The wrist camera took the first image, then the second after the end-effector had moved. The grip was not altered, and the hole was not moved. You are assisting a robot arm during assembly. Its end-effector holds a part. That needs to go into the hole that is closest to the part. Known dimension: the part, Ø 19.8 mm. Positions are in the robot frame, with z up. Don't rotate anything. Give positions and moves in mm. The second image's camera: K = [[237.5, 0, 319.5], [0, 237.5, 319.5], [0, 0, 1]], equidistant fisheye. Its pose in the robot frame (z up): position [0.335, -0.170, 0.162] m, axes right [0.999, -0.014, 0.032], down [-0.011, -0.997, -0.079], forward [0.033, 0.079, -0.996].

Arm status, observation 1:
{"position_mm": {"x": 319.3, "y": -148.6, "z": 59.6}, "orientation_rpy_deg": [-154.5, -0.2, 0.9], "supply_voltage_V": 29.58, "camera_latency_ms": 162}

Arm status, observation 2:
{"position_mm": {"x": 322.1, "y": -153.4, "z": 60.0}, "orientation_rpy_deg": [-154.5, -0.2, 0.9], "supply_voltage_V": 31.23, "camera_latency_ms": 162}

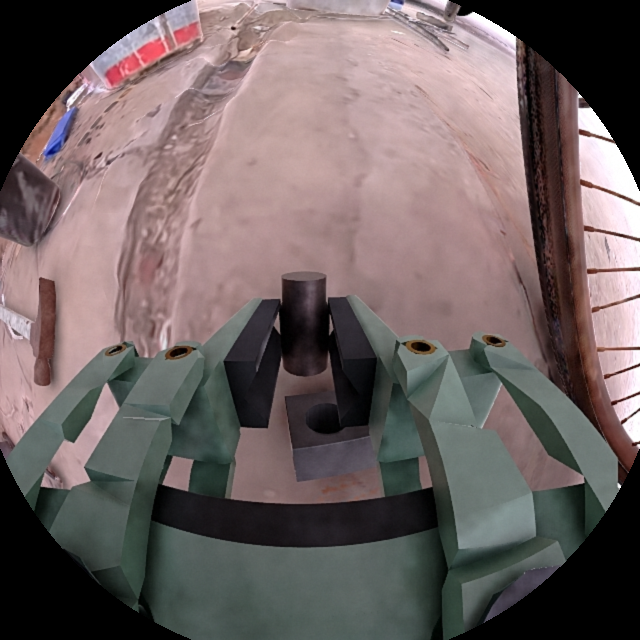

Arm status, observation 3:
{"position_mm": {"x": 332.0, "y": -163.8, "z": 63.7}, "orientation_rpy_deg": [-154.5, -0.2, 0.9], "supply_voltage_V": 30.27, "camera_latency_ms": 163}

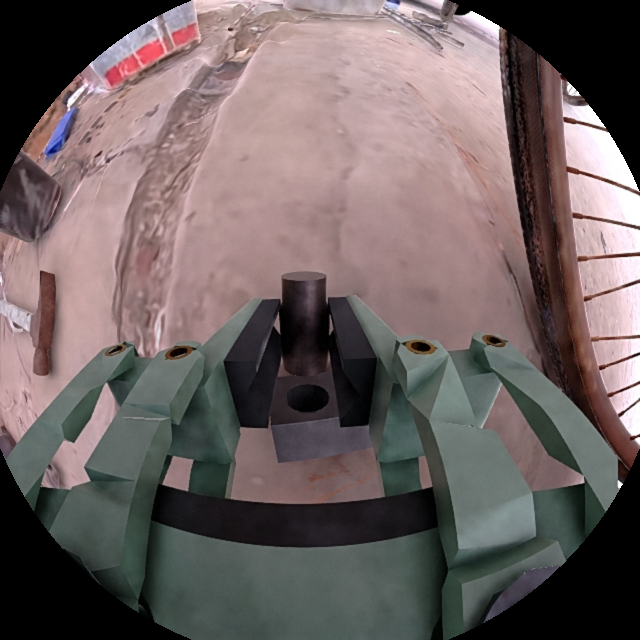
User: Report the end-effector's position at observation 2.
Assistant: {"x": 322.1, "y": -153.4, "z": 60.0}
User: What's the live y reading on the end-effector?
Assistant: -163.8 mm
